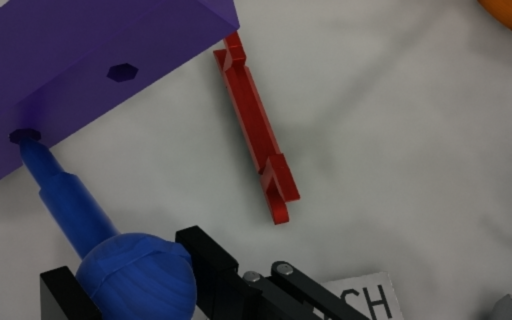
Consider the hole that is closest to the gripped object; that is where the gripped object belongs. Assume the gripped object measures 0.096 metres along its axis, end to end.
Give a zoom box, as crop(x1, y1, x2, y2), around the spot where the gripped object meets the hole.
crop(0, 110, 140, 250)
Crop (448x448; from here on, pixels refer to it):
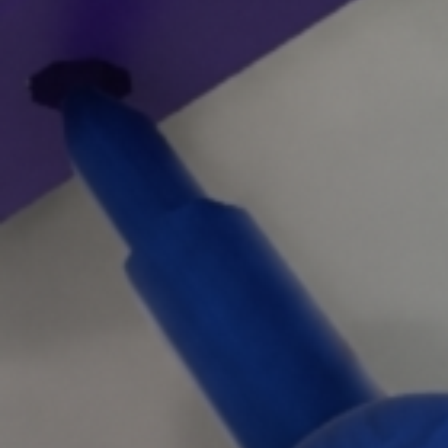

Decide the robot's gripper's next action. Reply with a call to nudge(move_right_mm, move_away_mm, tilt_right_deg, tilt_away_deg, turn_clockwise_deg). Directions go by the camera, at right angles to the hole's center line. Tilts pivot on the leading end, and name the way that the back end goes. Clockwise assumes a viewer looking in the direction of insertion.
nudge(0.2, -1.5, -19, 23, 0)
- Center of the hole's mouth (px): [80, 85]
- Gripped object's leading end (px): [79, 100]
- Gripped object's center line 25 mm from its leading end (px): [175, 234]
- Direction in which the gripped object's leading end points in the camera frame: [-0.57, -0.55, 0.61]
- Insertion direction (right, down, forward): [-0.21, -0.86, 0.46]

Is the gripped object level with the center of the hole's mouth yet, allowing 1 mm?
Yes
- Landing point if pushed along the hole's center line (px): [78, 93]
